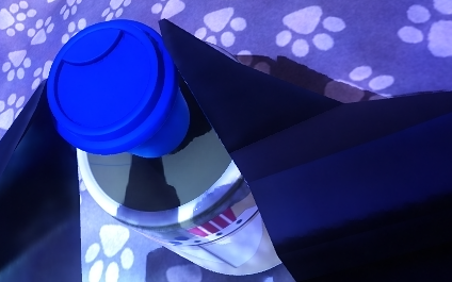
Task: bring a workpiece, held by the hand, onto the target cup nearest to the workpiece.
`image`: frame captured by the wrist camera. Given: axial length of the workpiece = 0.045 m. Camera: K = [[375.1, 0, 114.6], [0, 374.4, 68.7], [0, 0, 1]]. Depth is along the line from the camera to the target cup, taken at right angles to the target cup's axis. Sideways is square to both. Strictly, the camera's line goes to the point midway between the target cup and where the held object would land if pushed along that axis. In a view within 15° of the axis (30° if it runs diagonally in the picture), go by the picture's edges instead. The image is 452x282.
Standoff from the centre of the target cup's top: 7.8 mm
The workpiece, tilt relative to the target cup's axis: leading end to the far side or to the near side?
Far side
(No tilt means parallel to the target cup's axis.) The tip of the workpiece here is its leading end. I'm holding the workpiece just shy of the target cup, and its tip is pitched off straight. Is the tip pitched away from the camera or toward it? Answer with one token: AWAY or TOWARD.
AWAY
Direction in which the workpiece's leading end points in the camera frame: [0.40, 0.38, 0.83]
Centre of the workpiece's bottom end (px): (153, 120)
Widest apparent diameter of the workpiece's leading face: 75 px
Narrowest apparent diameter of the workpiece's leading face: 69 px
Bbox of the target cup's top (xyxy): [78, 37, 257, 228]
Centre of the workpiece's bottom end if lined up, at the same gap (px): (145, 114)
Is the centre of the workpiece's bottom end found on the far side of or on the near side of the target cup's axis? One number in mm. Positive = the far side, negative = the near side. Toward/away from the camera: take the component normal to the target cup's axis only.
-4.7
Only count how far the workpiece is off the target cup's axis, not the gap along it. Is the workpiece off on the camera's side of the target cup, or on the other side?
the camera's side
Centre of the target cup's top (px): (155, 122)
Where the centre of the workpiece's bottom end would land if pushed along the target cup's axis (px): (163, 128)
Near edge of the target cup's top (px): (234, 183)
